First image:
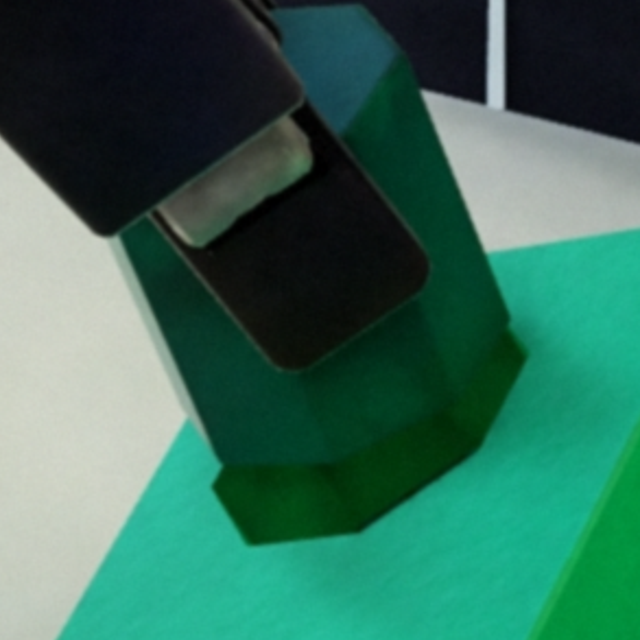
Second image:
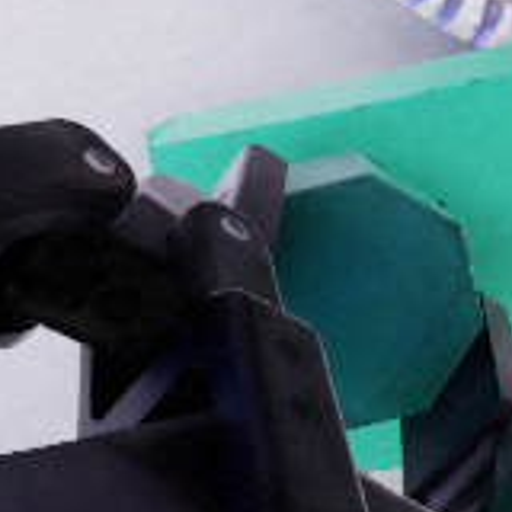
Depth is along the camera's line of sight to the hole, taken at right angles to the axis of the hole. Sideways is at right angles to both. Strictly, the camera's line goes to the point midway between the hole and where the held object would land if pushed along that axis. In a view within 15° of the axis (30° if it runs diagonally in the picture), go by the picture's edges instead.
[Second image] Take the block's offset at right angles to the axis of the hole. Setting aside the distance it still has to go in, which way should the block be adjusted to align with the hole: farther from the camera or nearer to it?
Farther
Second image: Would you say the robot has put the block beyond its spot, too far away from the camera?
No
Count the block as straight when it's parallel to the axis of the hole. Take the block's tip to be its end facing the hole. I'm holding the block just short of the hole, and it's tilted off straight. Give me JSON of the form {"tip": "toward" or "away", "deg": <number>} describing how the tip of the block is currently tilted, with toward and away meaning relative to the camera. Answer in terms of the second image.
{"tip": "away", "deg": 8}
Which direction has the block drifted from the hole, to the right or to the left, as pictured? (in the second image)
It has drifted to the left.
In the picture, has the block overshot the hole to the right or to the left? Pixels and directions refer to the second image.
It has overshot to the left.
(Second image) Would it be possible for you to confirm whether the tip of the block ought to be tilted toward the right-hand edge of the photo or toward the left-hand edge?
It ought to be tilted toward the right-hand edge.
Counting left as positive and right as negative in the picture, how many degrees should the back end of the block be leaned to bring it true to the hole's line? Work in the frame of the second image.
6°
